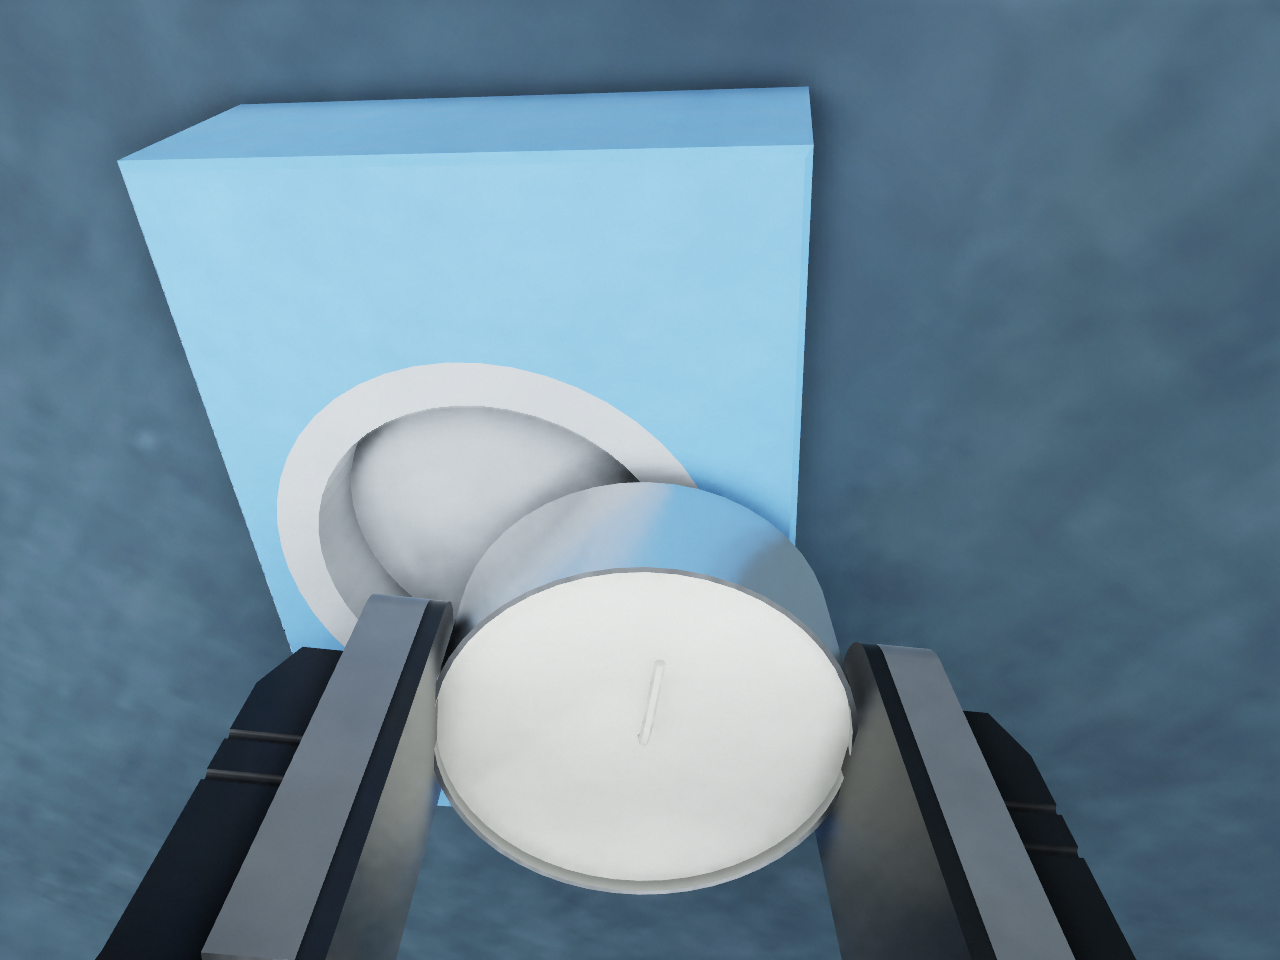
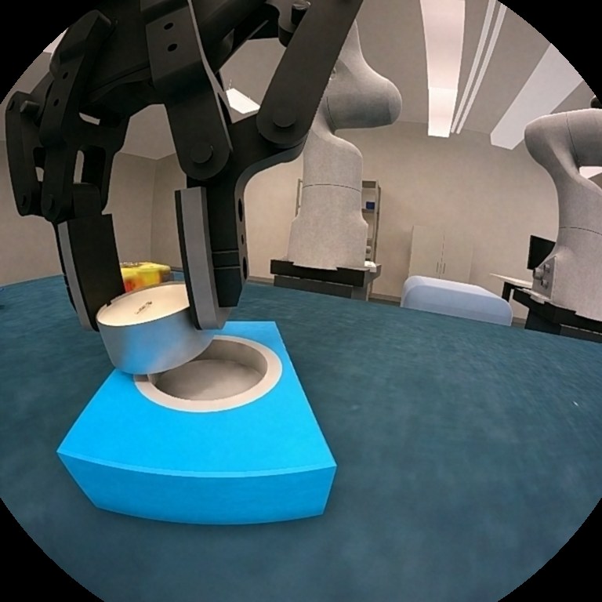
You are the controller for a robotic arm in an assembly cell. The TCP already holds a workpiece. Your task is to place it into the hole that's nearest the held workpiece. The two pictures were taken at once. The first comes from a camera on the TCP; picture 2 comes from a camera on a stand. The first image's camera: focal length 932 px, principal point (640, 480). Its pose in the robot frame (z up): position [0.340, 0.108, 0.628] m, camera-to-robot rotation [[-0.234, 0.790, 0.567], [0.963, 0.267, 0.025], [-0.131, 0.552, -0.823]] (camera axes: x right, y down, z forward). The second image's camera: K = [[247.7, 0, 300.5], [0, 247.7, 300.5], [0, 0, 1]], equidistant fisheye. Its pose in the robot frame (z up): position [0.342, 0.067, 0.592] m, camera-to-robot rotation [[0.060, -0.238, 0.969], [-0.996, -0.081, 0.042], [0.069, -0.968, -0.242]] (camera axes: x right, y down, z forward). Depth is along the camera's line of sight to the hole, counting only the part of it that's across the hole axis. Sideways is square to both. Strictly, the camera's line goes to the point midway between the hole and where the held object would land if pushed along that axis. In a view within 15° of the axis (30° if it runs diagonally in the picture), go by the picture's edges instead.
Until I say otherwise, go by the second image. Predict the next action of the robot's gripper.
Tilt the workpiece's back end 8.6° right and 4.0° away from the camera, pivoting on its leading end. Shift the workpiece 14.5 mm right and 8.7 mm towards the camera. Then push it straight in.
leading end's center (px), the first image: (643, 643)
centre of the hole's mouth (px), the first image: (498, 567)
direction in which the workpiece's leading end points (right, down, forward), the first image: [0.01, -0.46, 0.89]
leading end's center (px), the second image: (161, 341)
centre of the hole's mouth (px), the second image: (206, 363)
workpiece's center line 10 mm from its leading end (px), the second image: (153, 313)
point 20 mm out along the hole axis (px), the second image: (202, 303)
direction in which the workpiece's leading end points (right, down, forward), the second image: [0.03, 0.93, 0.37]
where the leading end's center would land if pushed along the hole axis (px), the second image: (163, 355)
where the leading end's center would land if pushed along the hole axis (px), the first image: (649, 608)
